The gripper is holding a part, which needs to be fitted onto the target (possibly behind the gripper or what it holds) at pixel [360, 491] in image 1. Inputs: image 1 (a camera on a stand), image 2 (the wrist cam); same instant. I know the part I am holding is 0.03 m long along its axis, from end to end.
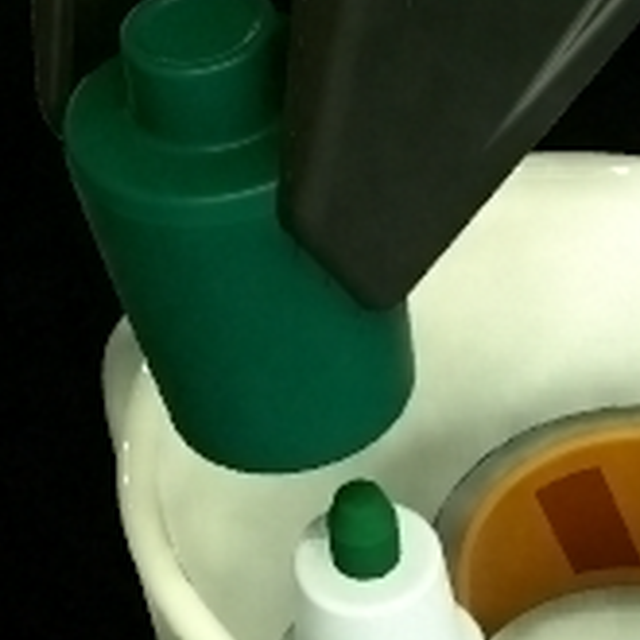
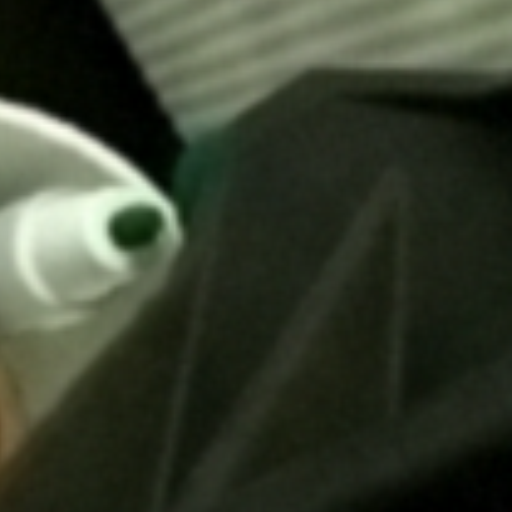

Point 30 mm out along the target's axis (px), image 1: (352, 156)
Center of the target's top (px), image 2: (153, 220)
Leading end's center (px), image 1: (294, 389)
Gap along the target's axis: 10.6 mm
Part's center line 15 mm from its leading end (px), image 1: (248, 222)
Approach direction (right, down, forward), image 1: [-0.12, 0.67, 0.73]
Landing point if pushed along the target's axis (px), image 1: (299, 498)
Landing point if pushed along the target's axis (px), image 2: (184, 211)
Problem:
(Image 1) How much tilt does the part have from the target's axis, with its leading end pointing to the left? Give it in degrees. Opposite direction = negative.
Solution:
-9
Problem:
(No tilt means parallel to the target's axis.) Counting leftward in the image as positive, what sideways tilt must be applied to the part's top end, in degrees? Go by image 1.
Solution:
-9°
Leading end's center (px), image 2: (229, 201)
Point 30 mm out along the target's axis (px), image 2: (292, 190)
